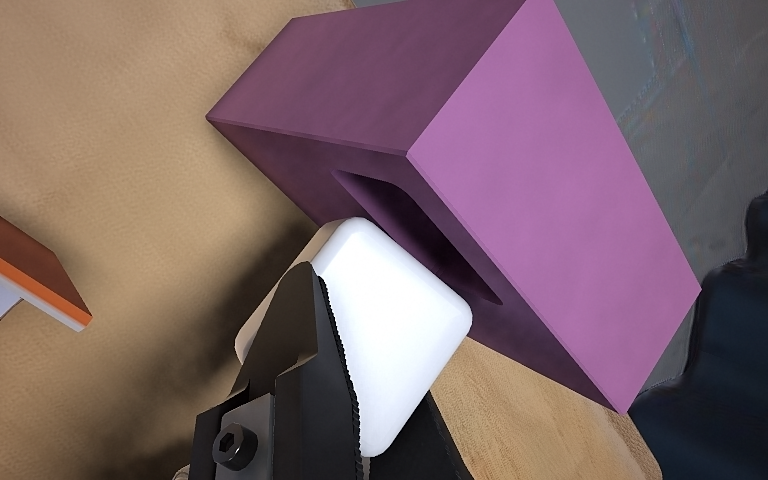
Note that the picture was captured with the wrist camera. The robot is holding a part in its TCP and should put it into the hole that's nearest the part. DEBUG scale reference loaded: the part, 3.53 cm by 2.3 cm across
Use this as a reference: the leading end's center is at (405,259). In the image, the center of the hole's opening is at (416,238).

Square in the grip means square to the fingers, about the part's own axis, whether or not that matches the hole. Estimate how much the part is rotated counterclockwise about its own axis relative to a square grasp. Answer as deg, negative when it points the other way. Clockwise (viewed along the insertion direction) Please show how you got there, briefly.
Across its leading end, its midline runs from (349,213) to (457,303)
Square in the fingers, that would run from (363,216) to (440,297)
So it's rolled about 25° counterclockwise
Answer: +25
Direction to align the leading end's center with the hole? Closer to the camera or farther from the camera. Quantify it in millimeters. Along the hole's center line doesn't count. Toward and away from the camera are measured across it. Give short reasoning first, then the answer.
Leading end at (405,259), hole at (416,238)
Gap along the axis ≈ 1.9 mm
Pushed straight in, it lands at (410,253)
Its miss has a component of 15.9 px farther from the camera
Scale that way ≈ 1.11 px/mm
Offset = 15.9 / 1.11 = 14.3 mm
Answer: Closer, 14.3 mm
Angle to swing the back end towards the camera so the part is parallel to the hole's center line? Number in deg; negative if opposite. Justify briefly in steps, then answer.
If it were straight, the part would be seen about 78° from end-on
It's seen about 78° from end-on
Its back end leans 78 - 78 = 0°
Answer: 0
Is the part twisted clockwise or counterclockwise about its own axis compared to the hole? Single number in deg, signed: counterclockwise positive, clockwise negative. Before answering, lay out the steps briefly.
Across its leading end, its midline runs from (349,213) to (457,303)
Matched to the hole, that would run from (361,215) to (443,298)
So it's rolled about 22° counterclockwise
Answer: +22
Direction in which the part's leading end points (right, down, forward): [0.59, -0.78, 0.21]
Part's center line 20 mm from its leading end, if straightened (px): (349,334)
